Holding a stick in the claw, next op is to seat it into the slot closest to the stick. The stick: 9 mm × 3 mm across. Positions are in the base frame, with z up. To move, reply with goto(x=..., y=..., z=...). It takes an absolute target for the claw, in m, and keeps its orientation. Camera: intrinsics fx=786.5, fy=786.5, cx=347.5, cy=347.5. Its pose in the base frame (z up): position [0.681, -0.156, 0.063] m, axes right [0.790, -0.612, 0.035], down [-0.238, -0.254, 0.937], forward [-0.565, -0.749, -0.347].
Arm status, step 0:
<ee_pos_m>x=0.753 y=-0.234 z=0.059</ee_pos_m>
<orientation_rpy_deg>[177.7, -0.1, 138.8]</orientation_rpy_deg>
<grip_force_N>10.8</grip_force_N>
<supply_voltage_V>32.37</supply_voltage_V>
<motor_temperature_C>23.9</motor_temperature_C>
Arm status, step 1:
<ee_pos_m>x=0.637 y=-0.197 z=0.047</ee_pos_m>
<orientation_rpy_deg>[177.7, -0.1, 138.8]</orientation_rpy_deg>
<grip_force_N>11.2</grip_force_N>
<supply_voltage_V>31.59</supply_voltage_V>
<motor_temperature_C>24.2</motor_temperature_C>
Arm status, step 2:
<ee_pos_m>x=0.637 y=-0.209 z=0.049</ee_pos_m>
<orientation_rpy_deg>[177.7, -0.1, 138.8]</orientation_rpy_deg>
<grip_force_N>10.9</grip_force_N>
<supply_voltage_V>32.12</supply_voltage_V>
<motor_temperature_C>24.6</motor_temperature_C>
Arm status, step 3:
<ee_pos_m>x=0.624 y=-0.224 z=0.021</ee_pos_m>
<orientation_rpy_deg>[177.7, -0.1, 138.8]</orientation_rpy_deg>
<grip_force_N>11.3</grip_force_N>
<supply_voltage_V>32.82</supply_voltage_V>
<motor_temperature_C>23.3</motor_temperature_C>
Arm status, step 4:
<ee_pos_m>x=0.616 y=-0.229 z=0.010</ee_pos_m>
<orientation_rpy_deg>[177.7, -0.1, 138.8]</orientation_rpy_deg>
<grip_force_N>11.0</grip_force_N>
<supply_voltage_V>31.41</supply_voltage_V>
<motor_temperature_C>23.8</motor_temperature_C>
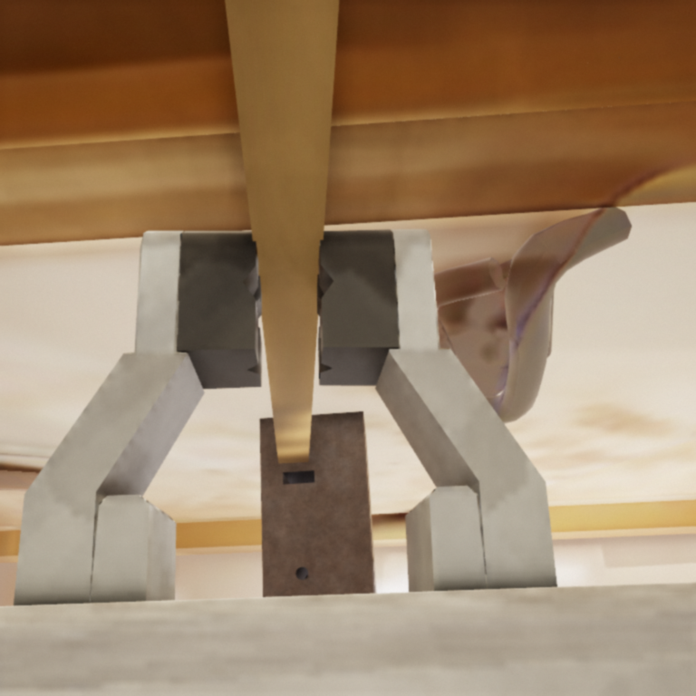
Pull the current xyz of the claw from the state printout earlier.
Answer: x=0.616 y=-0.229 z=0.010

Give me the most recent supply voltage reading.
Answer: 31.41 V

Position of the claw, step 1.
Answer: x=0.637 y=-0.197 z=0.047

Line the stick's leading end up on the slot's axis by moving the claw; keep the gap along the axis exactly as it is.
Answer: goto(x=0.617, y=-0.229, z=0.014)
